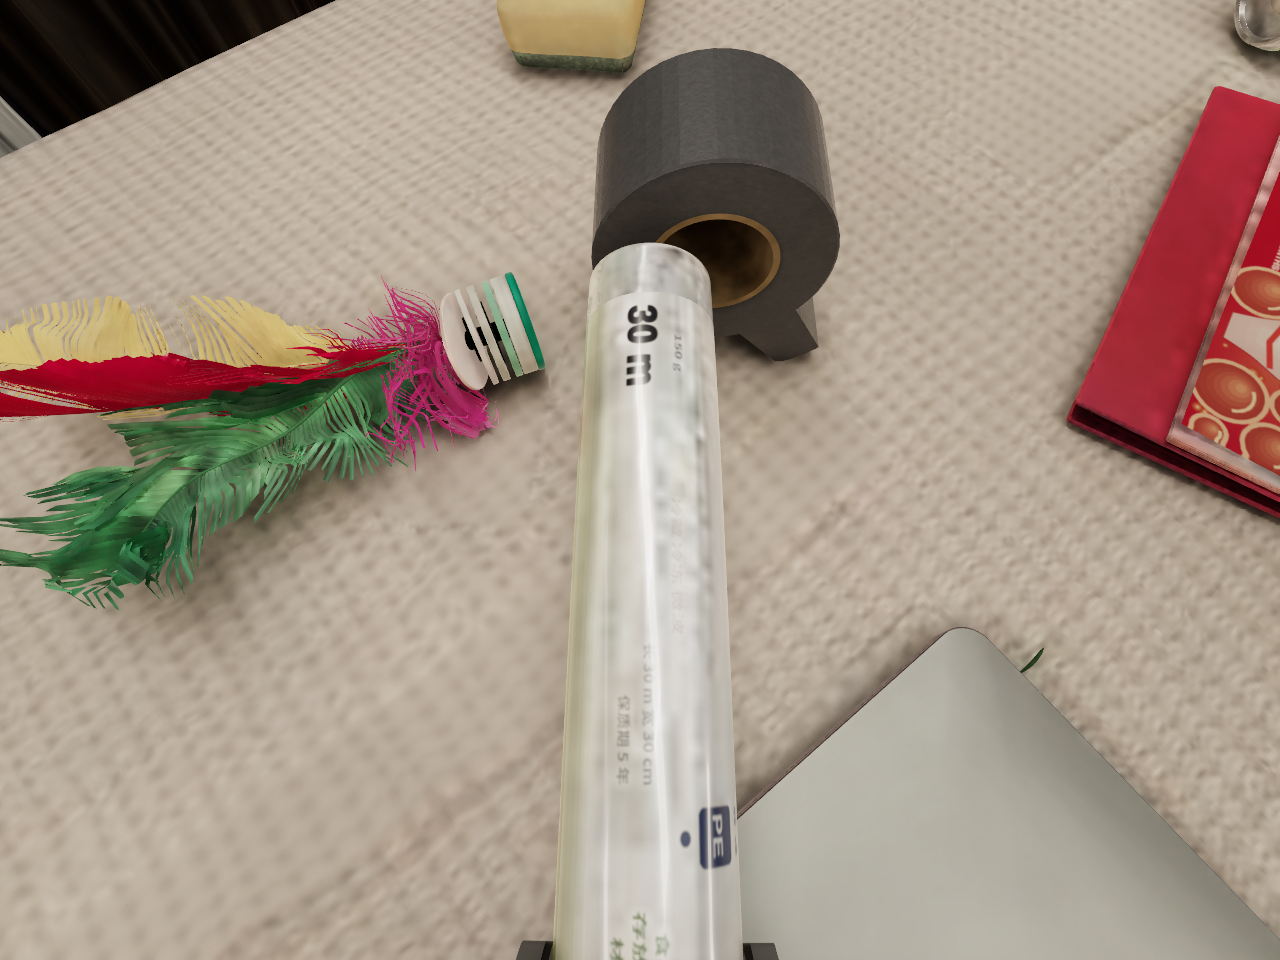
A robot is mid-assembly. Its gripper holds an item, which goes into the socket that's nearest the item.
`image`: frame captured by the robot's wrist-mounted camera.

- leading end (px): (649, 283)
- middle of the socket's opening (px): (713, 265)
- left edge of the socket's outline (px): (654, 268)
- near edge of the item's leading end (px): (645, 239)
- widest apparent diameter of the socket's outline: 120 px
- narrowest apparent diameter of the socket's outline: 84 px
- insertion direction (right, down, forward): [0.01, -0.92, 0.39]
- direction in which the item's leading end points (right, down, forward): [0.01, -0.92, 0.38]
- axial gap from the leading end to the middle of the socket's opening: 14.9 mm
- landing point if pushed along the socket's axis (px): (650, 246)
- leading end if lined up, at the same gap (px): (714, 301)
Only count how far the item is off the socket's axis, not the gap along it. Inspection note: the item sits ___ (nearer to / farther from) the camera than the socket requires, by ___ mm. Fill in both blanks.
Nearer to, 9.8 mm
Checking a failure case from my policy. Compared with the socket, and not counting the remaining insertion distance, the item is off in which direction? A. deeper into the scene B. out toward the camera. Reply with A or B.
B
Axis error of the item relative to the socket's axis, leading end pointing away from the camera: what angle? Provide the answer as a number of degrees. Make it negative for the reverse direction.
-1
